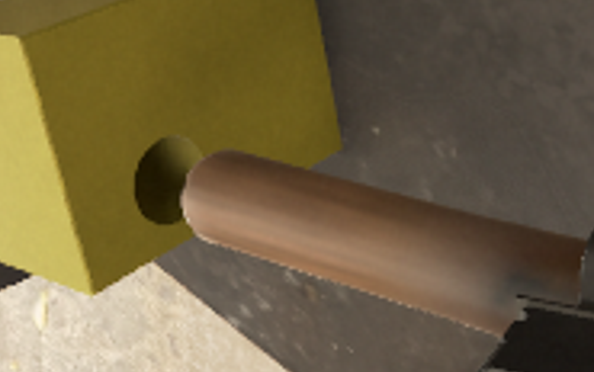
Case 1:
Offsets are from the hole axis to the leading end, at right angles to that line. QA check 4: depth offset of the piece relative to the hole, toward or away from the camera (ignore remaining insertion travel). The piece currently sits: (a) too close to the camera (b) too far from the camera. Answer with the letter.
a

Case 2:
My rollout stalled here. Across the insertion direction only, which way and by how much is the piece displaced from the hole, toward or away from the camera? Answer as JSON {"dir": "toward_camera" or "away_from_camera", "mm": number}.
{"dir": "toward_camera", "mm": 5}

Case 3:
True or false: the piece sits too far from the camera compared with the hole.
False

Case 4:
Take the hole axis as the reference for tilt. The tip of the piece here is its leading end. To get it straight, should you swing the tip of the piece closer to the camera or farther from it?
farther

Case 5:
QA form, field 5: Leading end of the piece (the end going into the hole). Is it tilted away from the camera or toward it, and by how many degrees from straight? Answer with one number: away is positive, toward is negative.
-5°

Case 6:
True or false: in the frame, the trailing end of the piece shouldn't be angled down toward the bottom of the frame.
True

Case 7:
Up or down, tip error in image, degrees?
Up 2°

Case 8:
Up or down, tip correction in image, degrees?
Down 2°
